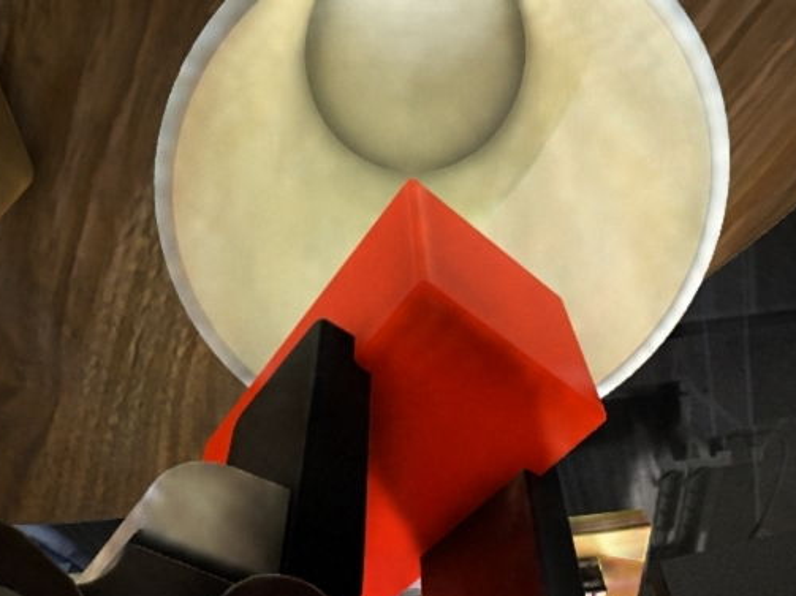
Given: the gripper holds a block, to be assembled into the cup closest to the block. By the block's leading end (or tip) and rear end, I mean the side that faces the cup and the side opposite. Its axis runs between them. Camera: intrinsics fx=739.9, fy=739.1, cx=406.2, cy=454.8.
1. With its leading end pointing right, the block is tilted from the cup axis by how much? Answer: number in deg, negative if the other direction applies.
-1
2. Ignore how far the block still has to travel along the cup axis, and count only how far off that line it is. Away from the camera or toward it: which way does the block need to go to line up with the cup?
toward
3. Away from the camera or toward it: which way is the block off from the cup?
away
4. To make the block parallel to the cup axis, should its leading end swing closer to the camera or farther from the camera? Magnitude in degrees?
0 deg
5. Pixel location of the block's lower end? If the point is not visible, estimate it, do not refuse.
(372, 375)
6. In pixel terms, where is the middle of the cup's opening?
(443, 243)
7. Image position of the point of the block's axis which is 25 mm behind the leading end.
(374, 484)
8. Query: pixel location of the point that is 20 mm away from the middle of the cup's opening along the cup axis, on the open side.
(453, 309)
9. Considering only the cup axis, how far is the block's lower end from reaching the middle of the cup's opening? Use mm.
12.6 mm
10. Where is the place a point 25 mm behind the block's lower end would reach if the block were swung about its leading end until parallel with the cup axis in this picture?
(372, 484)
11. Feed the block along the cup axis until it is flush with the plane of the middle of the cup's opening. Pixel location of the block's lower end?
(372, 332)
